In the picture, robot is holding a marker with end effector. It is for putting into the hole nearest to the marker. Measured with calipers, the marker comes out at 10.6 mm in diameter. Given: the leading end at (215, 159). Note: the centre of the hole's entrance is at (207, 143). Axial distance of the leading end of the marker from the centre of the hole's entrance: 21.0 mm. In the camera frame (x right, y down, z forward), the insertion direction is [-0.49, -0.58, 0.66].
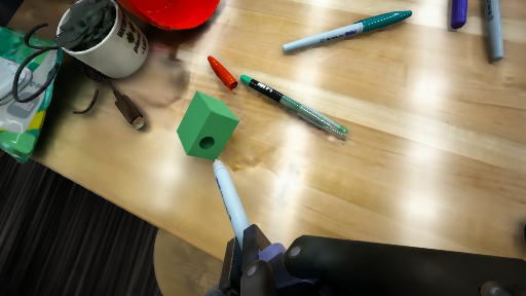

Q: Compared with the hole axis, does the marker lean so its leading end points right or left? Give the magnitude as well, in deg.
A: right, 5°
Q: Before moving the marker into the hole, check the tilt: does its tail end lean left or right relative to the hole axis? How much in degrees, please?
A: left, 5°
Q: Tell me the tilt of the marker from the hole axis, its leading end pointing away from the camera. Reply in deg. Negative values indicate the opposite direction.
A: 4
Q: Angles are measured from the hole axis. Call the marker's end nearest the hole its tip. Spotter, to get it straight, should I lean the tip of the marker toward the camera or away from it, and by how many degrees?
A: Toward the camera, 4°
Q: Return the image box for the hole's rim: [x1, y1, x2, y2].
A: [199, 136, 214, 149]
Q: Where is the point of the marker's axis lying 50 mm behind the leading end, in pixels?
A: (233, 205)
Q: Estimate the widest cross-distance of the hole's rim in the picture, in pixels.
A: 16 px
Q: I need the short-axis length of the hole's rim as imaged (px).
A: 12 px
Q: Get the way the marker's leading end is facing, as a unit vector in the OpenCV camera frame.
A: [-0.39, -0.57, 0.72]
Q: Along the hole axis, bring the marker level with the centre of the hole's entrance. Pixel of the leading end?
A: (207, 144)
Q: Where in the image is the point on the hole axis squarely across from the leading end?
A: (215, 157)
